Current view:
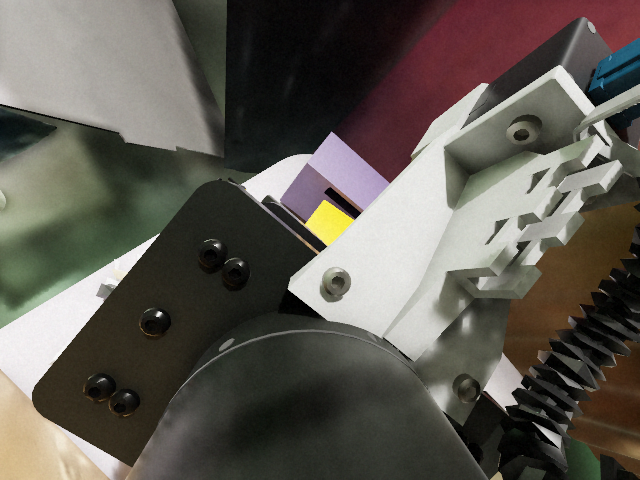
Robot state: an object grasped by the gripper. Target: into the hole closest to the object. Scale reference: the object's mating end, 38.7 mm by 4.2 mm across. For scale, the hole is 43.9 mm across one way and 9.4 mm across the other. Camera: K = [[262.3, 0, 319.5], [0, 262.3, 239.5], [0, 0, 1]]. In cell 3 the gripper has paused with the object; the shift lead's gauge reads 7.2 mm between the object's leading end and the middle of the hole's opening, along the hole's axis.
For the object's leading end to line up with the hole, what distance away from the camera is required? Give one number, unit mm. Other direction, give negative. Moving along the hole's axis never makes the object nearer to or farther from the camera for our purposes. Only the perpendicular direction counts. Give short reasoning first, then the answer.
Leading end at (345, 215), hole at (349, 208)
Gap along the axis ≈ 7.2 mm
Pushed straight in, it lands at (349, 208)
Its miss has a component of 0.2 px farther from the camera
Scale that way ≈ 0.87 px/mm
Offset = 0.2 / 0.87 = 0.2 mm
Answer: -0.2

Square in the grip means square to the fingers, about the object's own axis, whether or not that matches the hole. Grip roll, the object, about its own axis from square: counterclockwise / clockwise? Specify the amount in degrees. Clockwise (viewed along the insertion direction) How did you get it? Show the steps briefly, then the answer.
Across its leading end, its midline runs from (323, 200) to (367, 230)
Square in the fingers, that would run from (325, 197) to (364, 232)
So it's rolled about 12° counterclockwise
Answer: Counterclockwise, 12°

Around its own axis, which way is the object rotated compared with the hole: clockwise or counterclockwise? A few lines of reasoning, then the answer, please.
Across its leading end, its midline runs from (323, 200) to (367, 230)
Matched to the hole, that would run from (325, 197) to (364, 232)
So it's rolled about 12° counterclockwise
Answer: Counterclockwise

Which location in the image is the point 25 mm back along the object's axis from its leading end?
(328, 239)

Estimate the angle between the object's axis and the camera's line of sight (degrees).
53°

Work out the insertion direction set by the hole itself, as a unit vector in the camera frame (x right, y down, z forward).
[0.45, -0.74, 0.51]

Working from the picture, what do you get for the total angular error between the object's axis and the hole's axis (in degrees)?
3°
